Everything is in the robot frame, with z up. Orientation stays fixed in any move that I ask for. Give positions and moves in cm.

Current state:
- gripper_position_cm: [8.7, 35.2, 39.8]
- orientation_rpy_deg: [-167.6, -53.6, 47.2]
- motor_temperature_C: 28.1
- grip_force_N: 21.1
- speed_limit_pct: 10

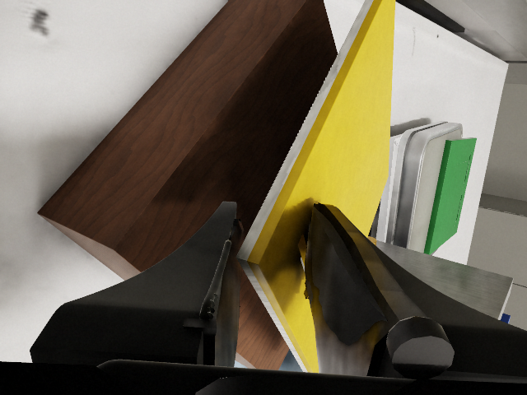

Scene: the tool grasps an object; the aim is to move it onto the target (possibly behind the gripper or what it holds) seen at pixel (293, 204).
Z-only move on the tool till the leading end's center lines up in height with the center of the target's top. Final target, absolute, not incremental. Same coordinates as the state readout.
[8.7, 35.2, 37.5]

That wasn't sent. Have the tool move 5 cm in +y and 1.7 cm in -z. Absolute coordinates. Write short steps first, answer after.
Now at [8.7, 35.2, 39.8]
Move by [0.0, 5.0, -1.7]
x: 8.7 + 0.0 = 8.7
y: 35.2 + 5.0 = 40.2
z: 39.8 - 1.7 = 38.1
So: [8.7, 40.2, 38.1]
